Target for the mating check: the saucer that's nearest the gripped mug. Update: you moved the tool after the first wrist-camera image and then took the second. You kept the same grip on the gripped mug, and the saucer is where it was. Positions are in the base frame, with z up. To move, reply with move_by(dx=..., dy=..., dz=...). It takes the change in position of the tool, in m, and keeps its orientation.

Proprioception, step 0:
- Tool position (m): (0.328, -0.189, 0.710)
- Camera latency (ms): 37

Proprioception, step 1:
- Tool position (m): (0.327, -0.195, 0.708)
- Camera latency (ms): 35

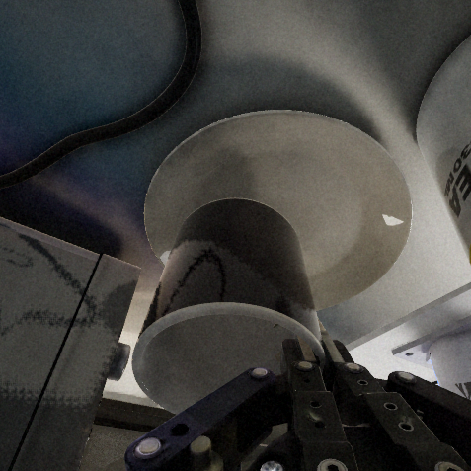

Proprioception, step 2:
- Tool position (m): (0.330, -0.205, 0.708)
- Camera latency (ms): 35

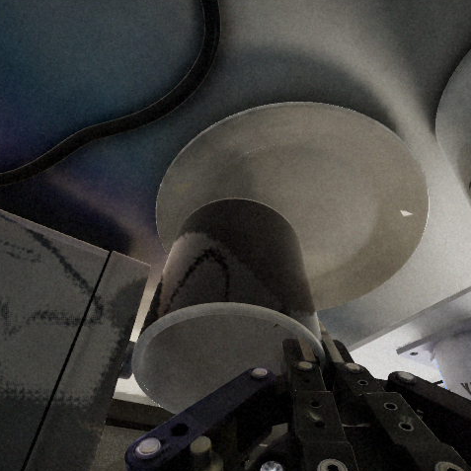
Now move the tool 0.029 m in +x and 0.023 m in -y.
move_by(dx=0.029, dy=-0.023, dz=0.000)
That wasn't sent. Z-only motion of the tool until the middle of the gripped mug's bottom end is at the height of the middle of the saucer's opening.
move_by(dx=0.000, dy=0.000, dz=-0.019)
